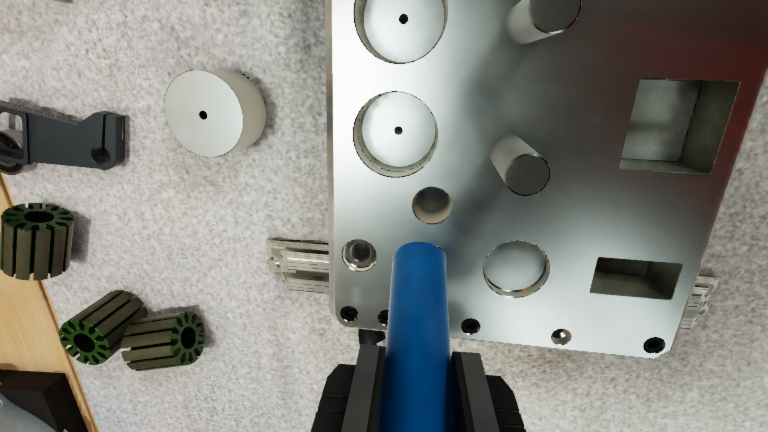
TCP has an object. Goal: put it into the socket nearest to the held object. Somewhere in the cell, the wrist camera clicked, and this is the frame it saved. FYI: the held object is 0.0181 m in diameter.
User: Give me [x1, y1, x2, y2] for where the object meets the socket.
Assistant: [250, 22, 660, 432]
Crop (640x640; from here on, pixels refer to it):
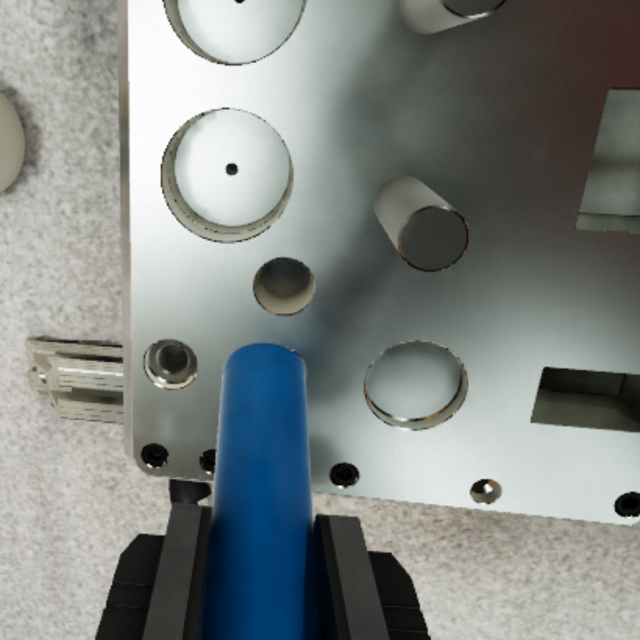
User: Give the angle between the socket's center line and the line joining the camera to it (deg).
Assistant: 18°
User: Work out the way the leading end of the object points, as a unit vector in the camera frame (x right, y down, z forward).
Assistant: [0.08, -0.66, 0.75]
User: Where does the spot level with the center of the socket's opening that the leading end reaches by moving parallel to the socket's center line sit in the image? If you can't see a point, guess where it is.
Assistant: [273, 285]
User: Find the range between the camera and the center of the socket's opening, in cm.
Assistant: 19.5 cm
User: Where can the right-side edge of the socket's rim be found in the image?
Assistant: [314, 289]
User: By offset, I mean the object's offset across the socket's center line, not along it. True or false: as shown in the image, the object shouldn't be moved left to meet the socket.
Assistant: True
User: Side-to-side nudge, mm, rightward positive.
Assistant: 3 mm
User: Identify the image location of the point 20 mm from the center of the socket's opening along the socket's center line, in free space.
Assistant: [282, 309]
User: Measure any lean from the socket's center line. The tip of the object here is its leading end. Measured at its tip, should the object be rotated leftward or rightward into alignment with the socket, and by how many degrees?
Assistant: Rightward, 4°
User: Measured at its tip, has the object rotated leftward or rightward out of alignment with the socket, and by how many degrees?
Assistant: Leftward, 4°
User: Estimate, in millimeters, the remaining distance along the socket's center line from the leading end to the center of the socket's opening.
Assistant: 60 mm
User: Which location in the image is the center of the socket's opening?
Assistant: [283, 286]
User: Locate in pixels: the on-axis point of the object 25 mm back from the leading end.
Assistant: [262, 466]
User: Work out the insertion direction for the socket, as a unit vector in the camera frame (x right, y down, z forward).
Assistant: [0.13, -0.34, 0.93]
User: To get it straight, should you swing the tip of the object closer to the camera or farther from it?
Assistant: farther
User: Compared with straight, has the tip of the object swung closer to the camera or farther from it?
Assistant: closer
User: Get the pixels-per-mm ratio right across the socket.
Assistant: 3.2
